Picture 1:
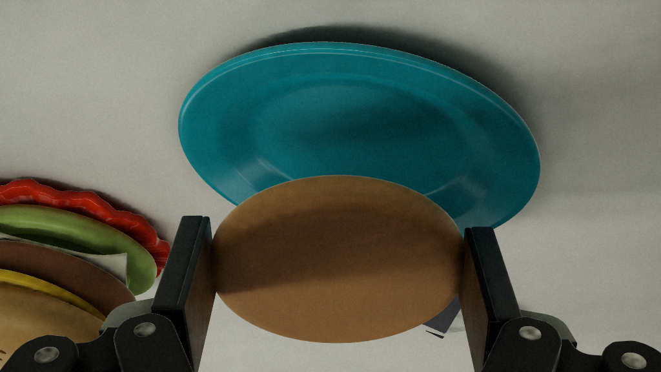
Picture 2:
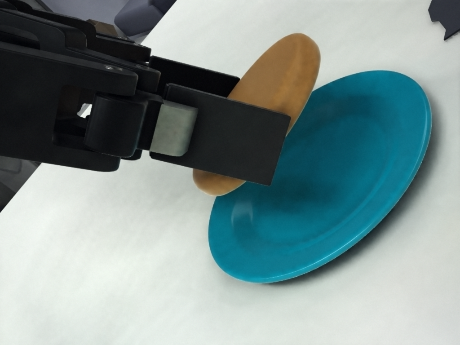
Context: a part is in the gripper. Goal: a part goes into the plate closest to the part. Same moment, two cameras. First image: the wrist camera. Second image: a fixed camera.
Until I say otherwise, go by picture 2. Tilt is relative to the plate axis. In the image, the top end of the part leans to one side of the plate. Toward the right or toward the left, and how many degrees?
Toward the left, 11°
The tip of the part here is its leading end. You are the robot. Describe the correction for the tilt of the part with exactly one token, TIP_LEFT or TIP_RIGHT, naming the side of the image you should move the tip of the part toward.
TIP_LEFT
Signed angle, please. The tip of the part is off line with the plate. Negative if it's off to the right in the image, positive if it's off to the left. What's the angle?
-11°
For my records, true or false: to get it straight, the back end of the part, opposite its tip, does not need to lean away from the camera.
True
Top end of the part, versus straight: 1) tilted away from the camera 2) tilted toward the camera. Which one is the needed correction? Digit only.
2
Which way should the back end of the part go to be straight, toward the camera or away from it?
Toward the camera, by 9°.
